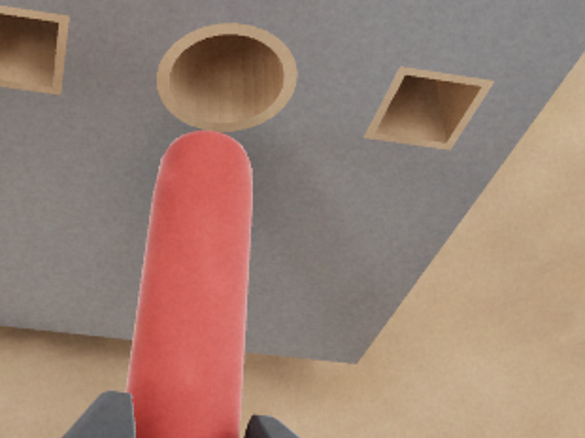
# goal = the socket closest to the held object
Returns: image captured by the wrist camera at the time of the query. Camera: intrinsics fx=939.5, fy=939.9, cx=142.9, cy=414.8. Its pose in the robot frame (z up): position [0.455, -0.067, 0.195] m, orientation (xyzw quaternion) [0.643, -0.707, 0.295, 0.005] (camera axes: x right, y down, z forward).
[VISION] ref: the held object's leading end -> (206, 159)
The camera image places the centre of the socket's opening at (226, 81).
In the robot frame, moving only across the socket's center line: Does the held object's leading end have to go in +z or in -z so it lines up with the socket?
+z

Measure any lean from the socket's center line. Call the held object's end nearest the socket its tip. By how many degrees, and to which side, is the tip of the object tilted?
4.3° to the right

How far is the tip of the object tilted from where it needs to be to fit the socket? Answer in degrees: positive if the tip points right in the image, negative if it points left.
+4.3°

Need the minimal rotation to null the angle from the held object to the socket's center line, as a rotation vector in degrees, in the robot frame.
[0, 0, 5]

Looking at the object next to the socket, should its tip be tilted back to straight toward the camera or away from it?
Its tip should be tilted back toward the camera.

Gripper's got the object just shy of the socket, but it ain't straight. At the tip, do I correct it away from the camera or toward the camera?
Toward

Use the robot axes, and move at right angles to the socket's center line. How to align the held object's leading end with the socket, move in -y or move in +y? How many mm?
3 mm -y

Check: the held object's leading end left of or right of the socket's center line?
left

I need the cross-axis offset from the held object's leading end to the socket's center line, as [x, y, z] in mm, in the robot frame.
[-0.6, -2.6, 1.2]
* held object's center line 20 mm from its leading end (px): (195, 278)
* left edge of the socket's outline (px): (169, 83)
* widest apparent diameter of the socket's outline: 115 px
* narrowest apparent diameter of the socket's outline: 88 px
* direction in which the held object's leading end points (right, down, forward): [0.10, -0.87, 0.47]
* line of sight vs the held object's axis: 46.1 deg
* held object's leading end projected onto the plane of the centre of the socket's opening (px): (206, 81)
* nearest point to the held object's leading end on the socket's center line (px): (227, 159)
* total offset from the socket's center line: 3 mm
